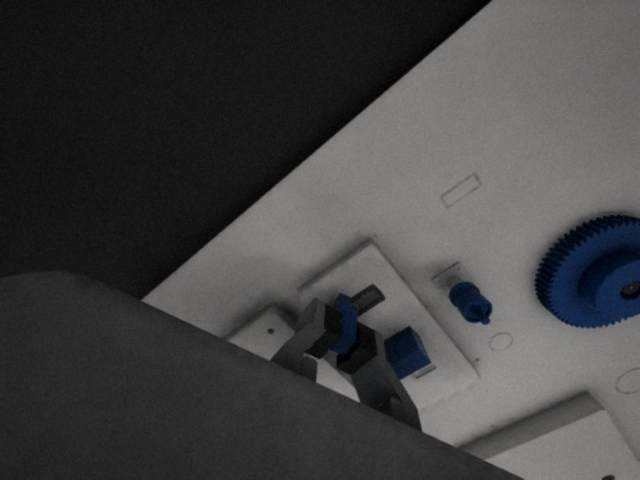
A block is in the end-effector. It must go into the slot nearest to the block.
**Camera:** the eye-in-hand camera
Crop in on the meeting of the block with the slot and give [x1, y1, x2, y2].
[270, 240, 400, 370]
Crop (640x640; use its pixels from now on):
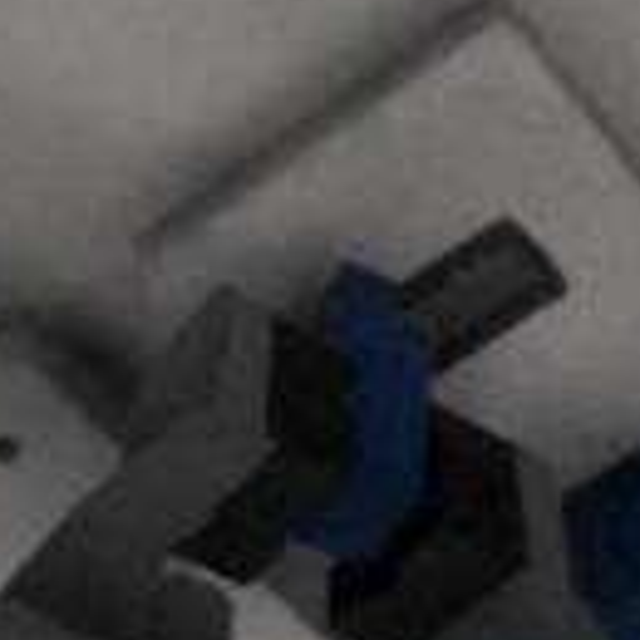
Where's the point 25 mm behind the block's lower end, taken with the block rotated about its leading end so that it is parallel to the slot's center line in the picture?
[346, 503]
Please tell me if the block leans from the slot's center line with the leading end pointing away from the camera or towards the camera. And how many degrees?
0°
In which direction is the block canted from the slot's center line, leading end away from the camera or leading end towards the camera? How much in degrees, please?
0°
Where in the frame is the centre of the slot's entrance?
[449, 310]
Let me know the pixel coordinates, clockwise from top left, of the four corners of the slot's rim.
[357, 334], [502, 239], [542, 286], [398, 378]
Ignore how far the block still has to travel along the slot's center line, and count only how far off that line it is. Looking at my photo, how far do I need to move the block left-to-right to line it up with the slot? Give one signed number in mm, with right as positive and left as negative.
+13.0 mm
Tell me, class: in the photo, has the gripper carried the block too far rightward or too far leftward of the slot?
It has carried it too far leftward.
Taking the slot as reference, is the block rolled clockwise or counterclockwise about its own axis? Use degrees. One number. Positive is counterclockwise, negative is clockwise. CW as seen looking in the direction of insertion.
26
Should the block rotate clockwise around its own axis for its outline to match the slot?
yes
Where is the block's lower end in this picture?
[331, 337]
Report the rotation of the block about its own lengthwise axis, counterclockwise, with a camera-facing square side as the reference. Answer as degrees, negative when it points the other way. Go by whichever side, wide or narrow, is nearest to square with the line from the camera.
-32
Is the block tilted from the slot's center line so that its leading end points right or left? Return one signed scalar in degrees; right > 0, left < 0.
-1
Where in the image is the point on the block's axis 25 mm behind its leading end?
[350, 504]
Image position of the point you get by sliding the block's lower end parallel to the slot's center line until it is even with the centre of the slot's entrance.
[330, 319]
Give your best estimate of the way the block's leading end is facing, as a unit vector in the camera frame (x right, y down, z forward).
[-0.01, -0.38, 0.92]
